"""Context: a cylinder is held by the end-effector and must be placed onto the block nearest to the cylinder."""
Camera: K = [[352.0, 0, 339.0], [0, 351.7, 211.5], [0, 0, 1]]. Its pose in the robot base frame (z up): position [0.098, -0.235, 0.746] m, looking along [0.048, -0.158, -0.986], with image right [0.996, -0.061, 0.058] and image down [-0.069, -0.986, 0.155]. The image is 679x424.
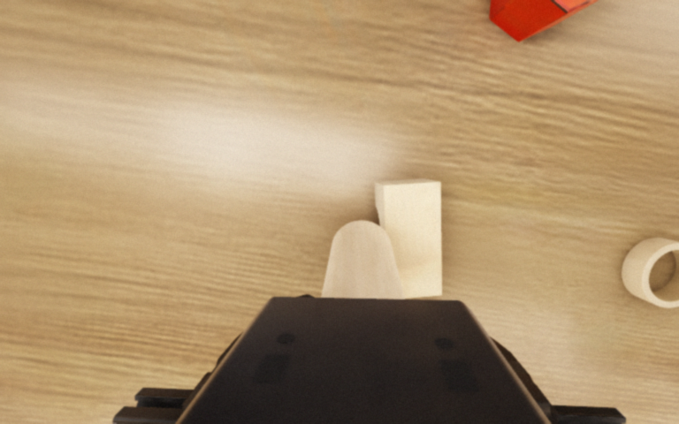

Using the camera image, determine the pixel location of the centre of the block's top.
[413, 242]
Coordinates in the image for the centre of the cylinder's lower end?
[361, 248]
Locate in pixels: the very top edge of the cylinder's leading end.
[361, 219]
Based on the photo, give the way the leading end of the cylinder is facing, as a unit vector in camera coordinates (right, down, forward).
[0.05, -0.28, 0.96]
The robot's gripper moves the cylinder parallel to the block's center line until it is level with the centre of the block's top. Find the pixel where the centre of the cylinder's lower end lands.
[360, 245]
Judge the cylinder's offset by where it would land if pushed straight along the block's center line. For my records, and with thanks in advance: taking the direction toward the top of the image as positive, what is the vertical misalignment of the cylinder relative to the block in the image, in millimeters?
-1.3 mm
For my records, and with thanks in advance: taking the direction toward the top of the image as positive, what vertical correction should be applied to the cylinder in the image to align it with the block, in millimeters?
+1.3 mm
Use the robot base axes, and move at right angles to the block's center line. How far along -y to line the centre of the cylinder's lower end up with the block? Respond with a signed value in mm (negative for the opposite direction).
0.4
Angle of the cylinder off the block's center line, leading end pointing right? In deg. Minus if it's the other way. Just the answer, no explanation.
6
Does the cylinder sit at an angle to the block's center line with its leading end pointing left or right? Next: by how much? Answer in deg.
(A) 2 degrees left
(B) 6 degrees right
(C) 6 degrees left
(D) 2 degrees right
B
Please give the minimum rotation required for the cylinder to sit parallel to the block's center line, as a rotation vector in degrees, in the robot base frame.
[-7, 7, 0]
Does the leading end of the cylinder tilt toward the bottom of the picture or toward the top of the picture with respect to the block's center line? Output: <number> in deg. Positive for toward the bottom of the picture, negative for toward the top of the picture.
-7
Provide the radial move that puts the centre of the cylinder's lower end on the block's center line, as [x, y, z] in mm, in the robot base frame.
[28.3, -0.4, 0.0]
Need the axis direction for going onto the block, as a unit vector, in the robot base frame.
[0.00, 0.00, -1.00]
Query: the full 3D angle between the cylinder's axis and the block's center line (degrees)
9 degrees
